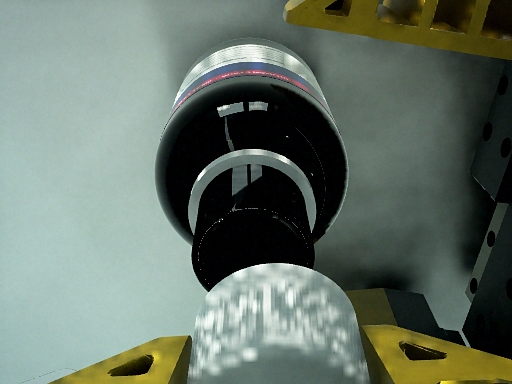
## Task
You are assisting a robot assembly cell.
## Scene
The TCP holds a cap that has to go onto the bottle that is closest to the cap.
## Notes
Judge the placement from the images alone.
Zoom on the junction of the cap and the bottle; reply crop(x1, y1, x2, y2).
crop(90, 74, 400, 384)
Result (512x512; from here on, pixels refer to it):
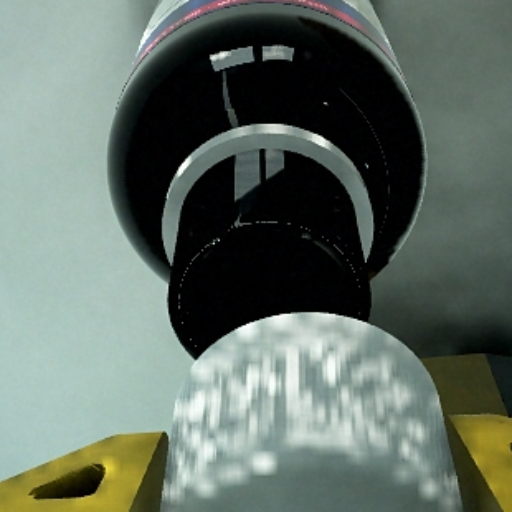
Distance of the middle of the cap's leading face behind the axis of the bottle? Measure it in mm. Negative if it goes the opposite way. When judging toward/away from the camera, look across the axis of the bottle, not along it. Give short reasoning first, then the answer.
Leading end at (307, 422), bottle at (269, 303)
Gap along the axis ≈ 14.1 mm
Pushed straight on, it lands at (301, 345)
Its miss has a component of 43.2 px away from the viewer
Scale that way ≈ 7.37 px/mm
Offset = 43.2 / 7.37 = 5.9 mm
Answer: 5.9
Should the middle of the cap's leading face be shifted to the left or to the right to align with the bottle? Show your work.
Leading end at (307, 422), bottle at (269, 303)
Gap along the axis ≈ 14.1 mm
Pushed straight on, it lands at (301, 345)
Its miss has a component of 30.0 px to the right
Scale that way ≈ 8.69 px/mm
Offset = 30.0 / 8.69 = 3.5 mm
Answer: Left
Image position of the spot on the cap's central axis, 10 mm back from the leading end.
(309, 492)
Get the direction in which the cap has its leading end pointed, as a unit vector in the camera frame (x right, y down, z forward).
[0.01, -0.44, 0.90]
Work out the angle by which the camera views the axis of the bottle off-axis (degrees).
32
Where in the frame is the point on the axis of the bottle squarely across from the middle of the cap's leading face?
(271, 377)
